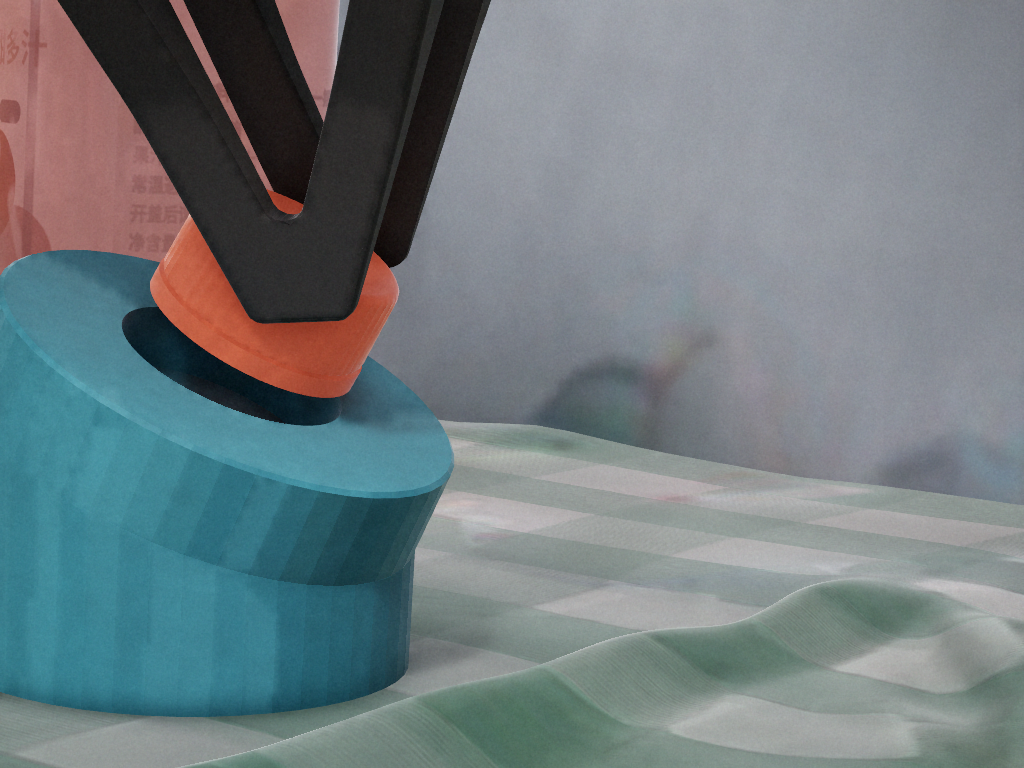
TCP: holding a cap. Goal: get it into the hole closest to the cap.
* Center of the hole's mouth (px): (233, 364)
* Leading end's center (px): (252, 332)
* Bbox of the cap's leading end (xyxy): [150, 269, 352, 397]
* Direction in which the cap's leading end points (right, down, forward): [-0.49, 0.82, 0.30]
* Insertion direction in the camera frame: [-0.41, 0.86, 0.30]
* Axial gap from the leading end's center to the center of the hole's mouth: 3.7 mm
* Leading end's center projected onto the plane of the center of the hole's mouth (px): (242, 354)

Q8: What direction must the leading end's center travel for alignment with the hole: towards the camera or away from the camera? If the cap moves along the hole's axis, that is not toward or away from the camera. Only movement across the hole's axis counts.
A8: Towards

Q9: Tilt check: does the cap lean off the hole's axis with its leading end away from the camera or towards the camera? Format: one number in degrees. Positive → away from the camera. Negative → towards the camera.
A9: 1.1

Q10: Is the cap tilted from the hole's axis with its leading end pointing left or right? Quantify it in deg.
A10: Left, 5.1°

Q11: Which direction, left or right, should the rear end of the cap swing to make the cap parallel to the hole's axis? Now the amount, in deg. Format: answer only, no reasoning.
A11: Left, 5.1°
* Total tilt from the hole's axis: 5.2°
